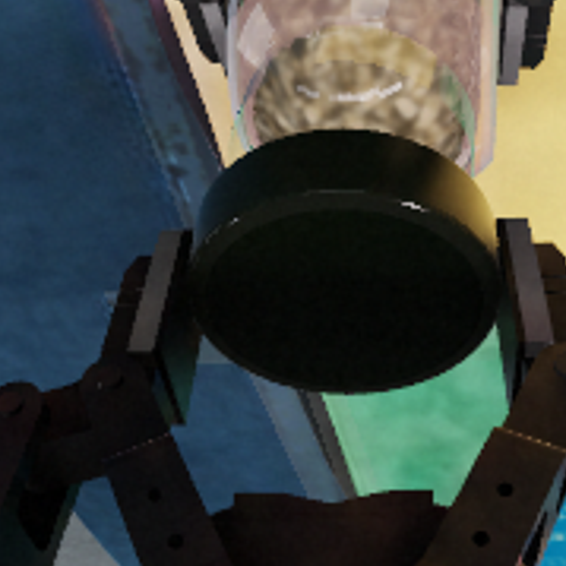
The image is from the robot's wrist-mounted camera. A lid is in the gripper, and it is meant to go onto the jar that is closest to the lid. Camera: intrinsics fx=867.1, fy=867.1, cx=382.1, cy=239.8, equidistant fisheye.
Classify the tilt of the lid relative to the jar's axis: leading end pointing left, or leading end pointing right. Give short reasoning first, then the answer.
Leading end at x=345, y=243
10 mm back along its center line: x=344, y=278
If it were straight, that would be at x=339, y=275
The difference has a component of 5.1 px right
At about 4.82 px/mm, that's 5.1 / 4.82 = 1.1 mm
Its rear end leans asin(1.1 / 10) = 6° that way, so its leading end points left
Answer: left
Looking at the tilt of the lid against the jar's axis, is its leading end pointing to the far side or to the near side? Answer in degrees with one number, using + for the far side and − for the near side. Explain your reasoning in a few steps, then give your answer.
Leading end at x=345, y=243
10 mm back along its center line: x=344, y=278
If it were straight, that would be at x=339, y=275
The difference has a component of 2.2 px to the far side
At about 3.43 px/mm, that's 2.2 / 3.43 = 0.6 mm
Its rear end leans asin(0.6 / 10) = 3° that way, so its leading end points to the near side
Answer: -3
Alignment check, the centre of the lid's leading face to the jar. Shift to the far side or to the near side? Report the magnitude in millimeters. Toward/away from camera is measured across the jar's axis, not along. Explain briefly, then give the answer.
Leading end at x=345, y=243, jar at x=354, y=142
Gap along the axis ≈ 38.3 mm
Pushed straight on, it lands at x=364, y=142
Its miss has a component of 1.8 px to the near side
Scale that way ≈ 3.25 px/mm
Offset = 1.8 / 3.25 = 0.6 mm
Answer: far side, 0.6 mm
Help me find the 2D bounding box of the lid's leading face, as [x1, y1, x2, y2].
[196, 126, 496, 335]
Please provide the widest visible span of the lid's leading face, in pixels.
300 px
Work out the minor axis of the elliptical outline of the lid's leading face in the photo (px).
209 px
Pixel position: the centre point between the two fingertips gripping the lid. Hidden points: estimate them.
x=345, y=258
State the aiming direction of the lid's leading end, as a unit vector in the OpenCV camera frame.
[-0.01, -0.72, 0.69]
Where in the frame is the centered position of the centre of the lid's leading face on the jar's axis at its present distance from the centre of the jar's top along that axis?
x=334, y=243
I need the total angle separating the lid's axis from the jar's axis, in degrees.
7 degrees
